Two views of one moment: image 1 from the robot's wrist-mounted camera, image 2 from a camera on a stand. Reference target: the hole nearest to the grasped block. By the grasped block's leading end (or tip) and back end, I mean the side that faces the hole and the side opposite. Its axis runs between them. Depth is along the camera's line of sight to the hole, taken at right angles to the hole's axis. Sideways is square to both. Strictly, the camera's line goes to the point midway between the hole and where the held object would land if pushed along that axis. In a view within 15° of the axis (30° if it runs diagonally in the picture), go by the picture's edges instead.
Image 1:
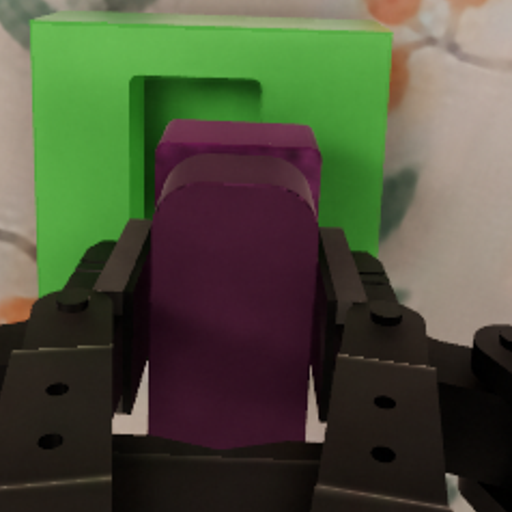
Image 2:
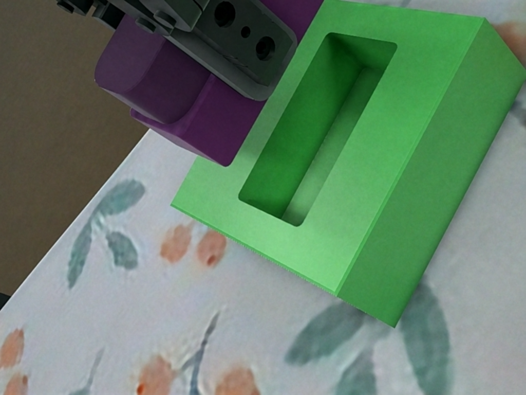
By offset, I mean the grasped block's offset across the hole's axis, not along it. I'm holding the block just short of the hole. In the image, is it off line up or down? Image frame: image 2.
up
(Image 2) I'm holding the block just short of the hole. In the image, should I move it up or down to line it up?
down
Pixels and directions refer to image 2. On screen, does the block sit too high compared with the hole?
Yes
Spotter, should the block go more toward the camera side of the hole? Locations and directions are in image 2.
Yes
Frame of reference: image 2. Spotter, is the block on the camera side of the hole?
No
